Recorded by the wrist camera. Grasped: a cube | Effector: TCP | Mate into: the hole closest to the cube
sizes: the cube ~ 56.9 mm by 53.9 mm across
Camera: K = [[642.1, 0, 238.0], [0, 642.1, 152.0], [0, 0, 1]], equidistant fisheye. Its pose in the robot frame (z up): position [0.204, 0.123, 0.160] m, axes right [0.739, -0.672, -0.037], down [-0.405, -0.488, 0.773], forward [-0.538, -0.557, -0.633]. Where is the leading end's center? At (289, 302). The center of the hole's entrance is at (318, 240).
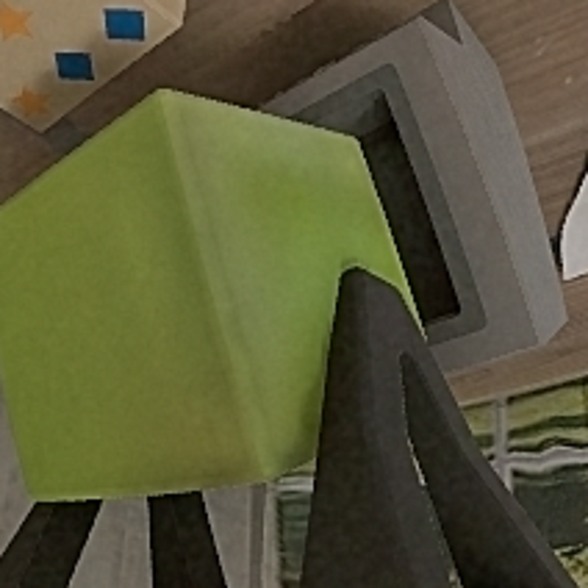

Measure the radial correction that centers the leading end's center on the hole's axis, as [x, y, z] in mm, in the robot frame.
[-1.2, 6.4, -12.2]
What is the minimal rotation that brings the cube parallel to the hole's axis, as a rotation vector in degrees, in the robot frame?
[2, 0, 0]
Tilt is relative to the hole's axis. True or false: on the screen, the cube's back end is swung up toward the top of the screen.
True
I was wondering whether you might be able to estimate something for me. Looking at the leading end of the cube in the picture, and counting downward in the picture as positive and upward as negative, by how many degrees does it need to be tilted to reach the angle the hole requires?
-2°
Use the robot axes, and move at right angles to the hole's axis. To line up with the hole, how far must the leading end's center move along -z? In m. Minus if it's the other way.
0.012
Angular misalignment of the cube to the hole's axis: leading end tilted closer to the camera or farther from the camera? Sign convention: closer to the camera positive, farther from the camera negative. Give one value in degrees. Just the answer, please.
0
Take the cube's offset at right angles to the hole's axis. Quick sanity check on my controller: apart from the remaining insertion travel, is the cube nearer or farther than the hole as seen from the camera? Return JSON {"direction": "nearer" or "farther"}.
{"direction": "nearer"}
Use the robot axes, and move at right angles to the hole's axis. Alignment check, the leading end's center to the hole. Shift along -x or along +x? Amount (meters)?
-x, 0.001 m
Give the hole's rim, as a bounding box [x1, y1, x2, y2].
[204, 86, 463, 374]
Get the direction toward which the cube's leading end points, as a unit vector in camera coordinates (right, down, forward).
[0.62, 0.10, 0.78]
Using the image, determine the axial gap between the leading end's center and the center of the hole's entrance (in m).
0.022 m
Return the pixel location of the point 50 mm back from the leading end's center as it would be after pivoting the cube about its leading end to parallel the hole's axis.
(115, 334)
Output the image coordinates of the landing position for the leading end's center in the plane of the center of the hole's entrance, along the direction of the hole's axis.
(339, 291)
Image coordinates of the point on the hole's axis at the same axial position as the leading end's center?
(267, 244)
